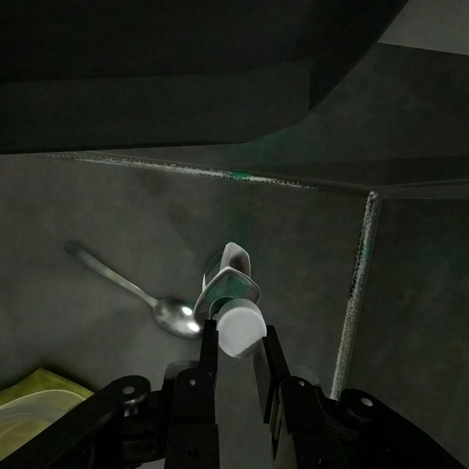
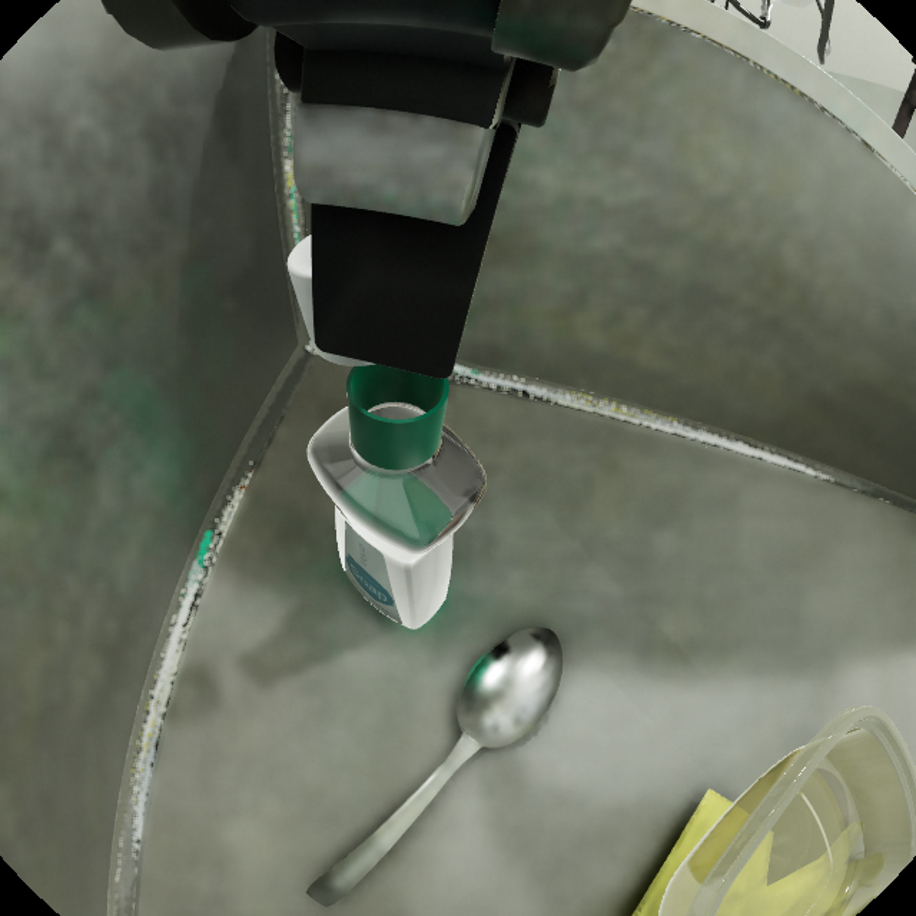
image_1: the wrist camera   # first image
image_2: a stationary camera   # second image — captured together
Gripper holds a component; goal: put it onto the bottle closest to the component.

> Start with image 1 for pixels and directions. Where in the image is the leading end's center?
[239, 321]
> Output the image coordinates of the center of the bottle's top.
[226, 325]
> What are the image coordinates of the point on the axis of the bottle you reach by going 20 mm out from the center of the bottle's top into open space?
[227, 345]
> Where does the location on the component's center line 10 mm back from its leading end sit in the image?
[240, 327]
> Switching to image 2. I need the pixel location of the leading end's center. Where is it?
[370, 325]
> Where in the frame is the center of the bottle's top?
[397, 383]
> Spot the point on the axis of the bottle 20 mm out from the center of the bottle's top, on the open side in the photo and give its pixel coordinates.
[402, 297]
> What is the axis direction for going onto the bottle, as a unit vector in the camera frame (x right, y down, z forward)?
[-0.14, 0.57, 0.81]
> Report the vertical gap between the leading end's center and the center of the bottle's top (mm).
8
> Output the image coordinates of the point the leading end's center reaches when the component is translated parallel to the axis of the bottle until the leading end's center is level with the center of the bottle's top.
[370, 357]
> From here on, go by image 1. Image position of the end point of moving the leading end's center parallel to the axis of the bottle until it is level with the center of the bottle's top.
[239, 313]
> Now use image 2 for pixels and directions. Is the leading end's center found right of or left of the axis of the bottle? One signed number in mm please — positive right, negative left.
-5
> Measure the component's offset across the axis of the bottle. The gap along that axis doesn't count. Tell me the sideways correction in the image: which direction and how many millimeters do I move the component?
Right, 5 mm
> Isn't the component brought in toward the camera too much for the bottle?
No
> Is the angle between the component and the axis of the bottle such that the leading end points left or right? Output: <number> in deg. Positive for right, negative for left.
+10
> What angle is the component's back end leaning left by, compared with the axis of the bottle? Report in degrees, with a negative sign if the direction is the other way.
+10
